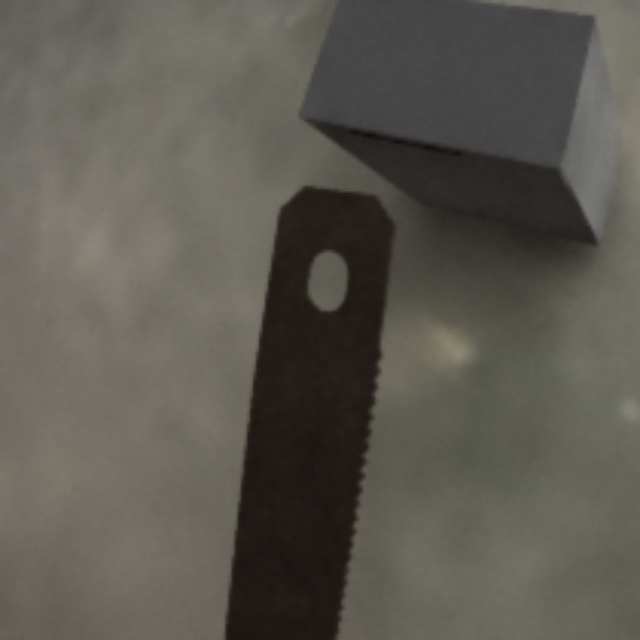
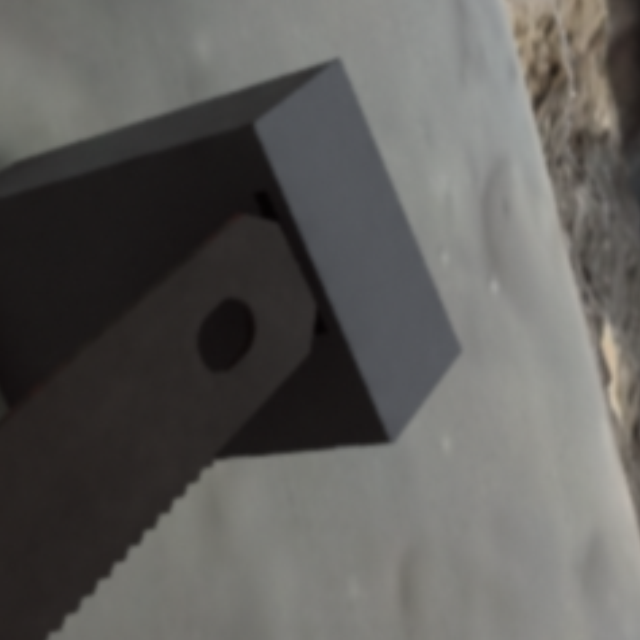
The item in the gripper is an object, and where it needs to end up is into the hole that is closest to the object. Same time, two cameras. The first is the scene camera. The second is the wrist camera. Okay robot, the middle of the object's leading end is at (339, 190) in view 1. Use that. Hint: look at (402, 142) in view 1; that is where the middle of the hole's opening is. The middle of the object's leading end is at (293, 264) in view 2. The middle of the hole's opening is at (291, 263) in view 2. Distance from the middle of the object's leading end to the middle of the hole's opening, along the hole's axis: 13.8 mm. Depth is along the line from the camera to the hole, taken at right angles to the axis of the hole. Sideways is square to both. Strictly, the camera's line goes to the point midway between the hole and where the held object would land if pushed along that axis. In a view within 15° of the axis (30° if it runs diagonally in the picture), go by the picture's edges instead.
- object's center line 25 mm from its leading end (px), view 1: (322, 323)
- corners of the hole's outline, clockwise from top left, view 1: (346, 129), (458, 152), (462, 156), (351, 133)
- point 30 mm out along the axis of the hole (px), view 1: (356, 288)
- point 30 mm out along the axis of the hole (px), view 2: (192, 358)
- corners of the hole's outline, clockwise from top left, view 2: (253, 193), (266, 189), (328, 333), (315, 335)
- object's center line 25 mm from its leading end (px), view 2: (186, 370)
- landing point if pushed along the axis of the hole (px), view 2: (335, 224)
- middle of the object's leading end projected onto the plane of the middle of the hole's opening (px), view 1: (362, 121)
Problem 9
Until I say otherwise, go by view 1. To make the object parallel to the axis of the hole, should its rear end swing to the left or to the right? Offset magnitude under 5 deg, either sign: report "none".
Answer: left
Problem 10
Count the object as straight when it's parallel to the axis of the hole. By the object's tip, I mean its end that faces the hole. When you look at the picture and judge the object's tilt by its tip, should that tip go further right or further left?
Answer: The tip should go further right.
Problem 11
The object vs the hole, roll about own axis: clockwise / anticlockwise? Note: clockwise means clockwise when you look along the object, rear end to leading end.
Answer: clockwise
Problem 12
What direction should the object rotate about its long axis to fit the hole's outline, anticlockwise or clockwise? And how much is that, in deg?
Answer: anticlockwise, 4 deg
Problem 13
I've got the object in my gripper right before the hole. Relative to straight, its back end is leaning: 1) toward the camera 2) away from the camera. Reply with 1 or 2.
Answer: 2
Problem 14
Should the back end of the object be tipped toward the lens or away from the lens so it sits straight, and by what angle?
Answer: Toward the lens, 7°
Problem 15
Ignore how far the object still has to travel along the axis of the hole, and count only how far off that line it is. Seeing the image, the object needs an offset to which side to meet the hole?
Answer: The right
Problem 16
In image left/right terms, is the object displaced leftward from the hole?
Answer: Yes
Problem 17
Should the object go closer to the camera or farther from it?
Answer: Farther
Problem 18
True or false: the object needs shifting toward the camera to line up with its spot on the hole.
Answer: False
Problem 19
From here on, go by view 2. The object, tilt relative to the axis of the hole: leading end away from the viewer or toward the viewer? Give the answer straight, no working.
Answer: toward
